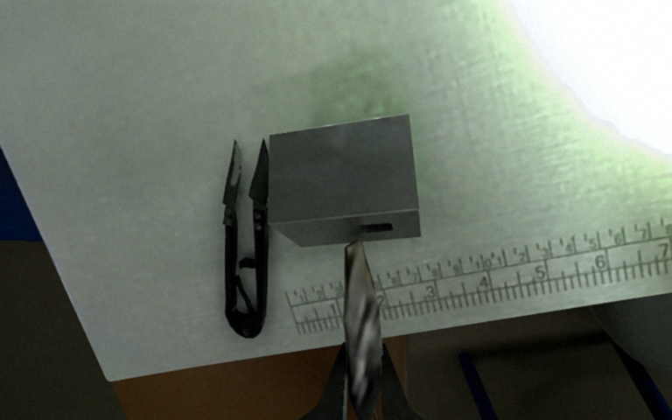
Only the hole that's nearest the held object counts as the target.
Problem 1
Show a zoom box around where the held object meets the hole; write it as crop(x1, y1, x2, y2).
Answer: crop(260, 210, 410, 360)
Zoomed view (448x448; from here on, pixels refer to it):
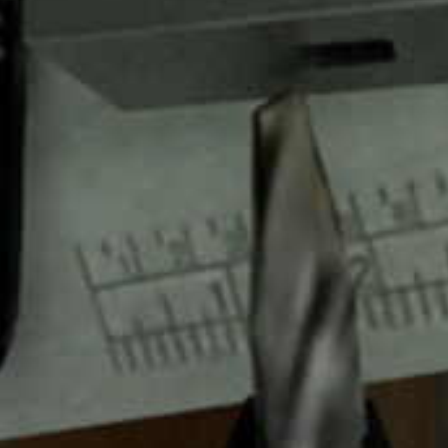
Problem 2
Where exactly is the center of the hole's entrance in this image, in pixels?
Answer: [344, 53]
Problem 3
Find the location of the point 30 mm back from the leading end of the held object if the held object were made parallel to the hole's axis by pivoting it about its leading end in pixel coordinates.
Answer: [302, 362]
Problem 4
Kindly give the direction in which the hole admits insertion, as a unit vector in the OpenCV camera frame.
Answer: [-0.03, -0.95, 0.32]
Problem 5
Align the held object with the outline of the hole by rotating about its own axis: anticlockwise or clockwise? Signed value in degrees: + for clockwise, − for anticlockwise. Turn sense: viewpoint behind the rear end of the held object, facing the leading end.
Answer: -17
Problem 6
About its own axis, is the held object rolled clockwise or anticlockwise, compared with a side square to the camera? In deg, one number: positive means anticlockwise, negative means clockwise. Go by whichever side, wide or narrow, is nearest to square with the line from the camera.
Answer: -8
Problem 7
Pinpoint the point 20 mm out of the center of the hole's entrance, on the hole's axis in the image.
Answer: [357, 244]
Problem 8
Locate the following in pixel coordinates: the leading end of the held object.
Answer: [287, 83]
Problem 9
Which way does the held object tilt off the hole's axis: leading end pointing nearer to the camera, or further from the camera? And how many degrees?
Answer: nearer, 14°
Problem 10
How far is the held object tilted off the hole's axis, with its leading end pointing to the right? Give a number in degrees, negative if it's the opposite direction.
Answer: 1
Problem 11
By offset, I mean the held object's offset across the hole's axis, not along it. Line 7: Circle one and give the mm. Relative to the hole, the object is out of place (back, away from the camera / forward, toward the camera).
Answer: Back, away from the camera, 7 mm
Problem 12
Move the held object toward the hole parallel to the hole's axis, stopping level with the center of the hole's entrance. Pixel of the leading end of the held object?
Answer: [287, 74]
